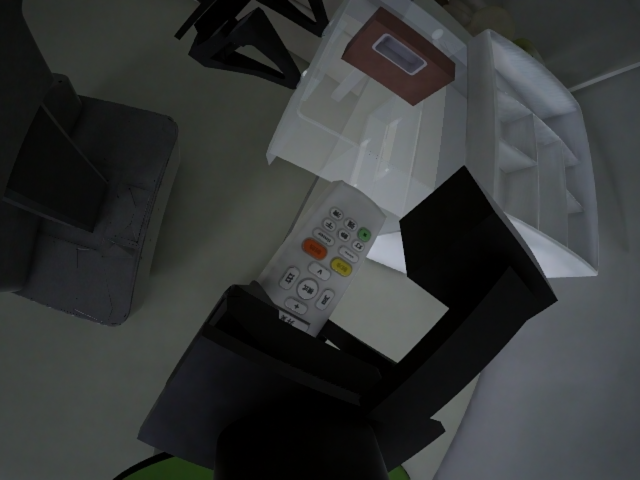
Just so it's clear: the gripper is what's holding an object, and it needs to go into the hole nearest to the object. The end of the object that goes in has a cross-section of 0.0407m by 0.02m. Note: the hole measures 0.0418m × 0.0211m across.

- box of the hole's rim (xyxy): [373, 34, 425, 74]
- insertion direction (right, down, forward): [0.30, -0.92, 0.23]
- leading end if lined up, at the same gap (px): (361, 195)
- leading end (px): (362, 195)
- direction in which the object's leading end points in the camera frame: [0.56, -0.83, 0.04]
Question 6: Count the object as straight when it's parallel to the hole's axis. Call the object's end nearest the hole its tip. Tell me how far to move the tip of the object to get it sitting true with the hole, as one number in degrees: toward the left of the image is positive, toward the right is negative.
17°
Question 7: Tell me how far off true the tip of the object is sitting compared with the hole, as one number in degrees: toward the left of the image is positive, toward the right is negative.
-17°
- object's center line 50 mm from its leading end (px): (317, 262)
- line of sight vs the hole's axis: 38°
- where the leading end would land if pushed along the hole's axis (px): (400, 54)
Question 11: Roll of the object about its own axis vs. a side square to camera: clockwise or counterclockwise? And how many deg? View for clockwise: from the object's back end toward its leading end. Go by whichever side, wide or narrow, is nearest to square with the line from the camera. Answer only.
clockwise, 22°
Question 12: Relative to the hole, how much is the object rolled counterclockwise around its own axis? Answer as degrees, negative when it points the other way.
0
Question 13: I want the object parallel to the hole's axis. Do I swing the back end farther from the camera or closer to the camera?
closer
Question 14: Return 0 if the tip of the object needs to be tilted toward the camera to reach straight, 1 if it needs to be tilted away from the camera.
1
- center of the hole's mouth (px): (399, 55)
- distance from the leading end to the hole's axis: 1 mm
